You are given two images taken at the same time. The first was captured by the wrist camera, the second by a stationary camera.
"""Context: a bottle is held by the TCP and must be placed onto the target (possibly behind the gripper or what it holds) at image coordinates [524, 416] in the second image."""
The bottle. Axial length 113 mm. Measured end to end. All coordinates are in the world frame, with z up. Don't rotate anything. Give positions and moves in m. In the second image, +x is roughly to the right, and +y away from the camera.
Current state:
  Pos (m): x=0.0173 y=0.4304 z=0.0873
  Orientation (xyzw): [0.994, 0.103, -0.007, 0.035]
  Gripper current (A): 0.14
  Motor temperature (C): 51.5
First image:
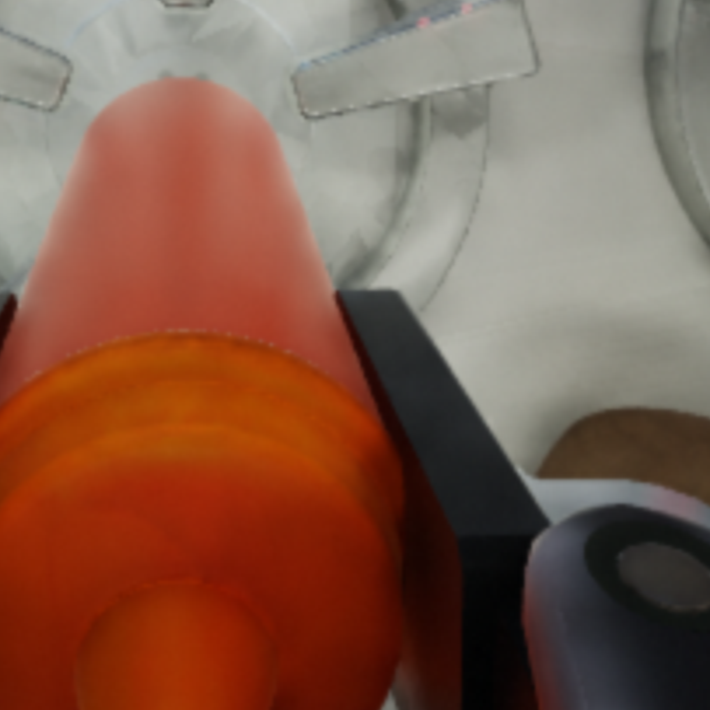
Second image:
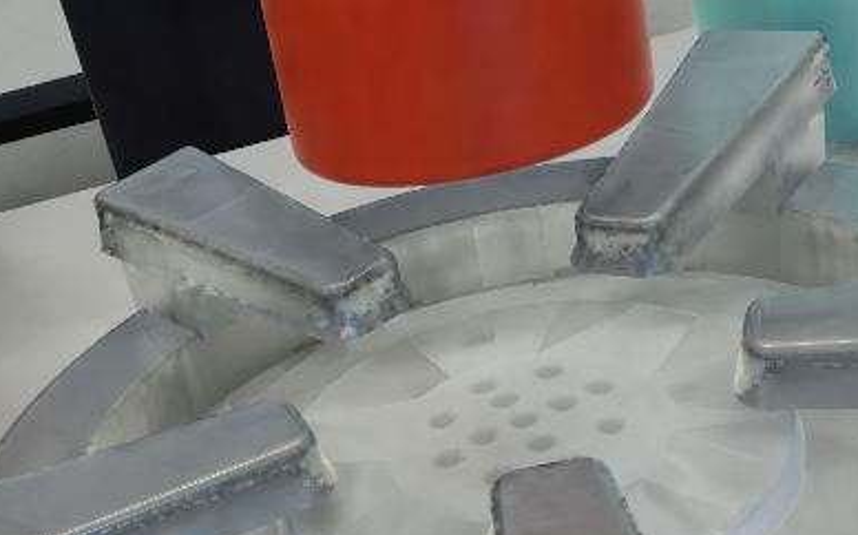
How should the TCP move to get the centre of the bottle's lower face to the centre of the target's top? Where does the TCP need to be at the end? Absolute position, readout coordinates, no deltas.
x=0.0180 y=0.4254 z=0.0559
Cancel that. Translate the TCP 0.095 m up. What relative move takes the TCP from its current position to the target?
x=0.0000 y=0.0000 z=0.0950
